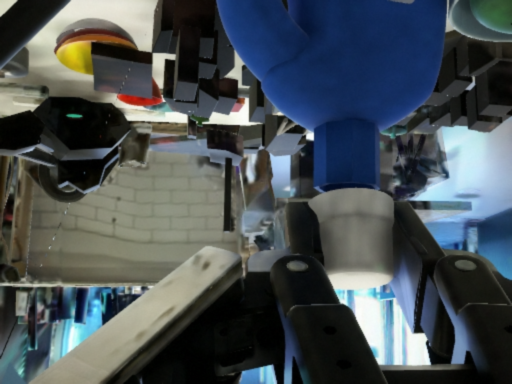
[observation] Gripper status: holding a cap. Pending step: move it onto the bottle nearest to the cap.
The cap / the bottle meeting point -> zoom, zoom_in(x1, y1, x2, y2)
zoom_in(270, 130, 420, 280)
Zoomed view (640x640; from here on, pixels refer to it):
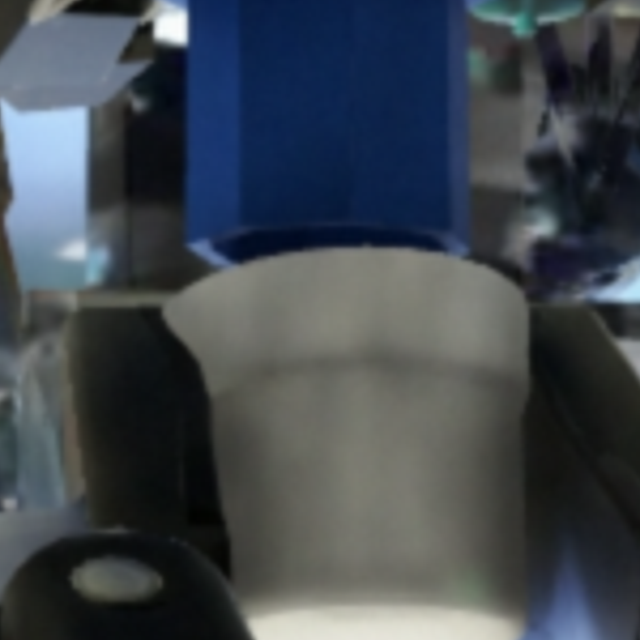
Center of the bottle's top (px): (328, 249)
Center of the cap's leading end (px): (339, 320)
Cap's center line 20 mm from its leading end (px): (357, 601)
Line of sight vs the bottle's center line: 79.0°
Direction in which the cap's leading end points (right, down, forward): [0.01, -0.91, 0.40]
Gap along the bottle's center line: 6 mm
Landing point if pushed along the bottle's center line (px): (338, 236)
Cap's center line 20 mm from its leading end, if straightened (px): (341, 612)

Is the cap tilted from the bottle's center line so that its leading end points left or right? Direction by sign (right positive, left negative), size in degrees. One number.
-3.1

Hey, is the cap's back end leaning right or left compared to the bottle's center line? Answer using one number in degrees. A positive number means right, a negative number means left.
+3.1

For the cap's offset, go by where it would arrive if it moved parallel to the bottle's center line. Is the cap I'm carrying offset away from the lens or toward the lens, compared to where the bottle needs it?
It's offset toward the lens.

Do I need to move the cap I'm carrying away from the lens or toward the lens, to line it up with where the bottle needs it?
I need to move it away from the lens.

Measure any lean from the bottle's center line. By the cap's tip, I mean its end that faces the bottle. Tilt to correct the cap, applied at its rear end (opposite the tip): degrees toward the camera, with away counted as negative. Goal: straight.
-12.9°

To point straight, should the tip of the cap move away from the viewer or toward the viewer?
toward
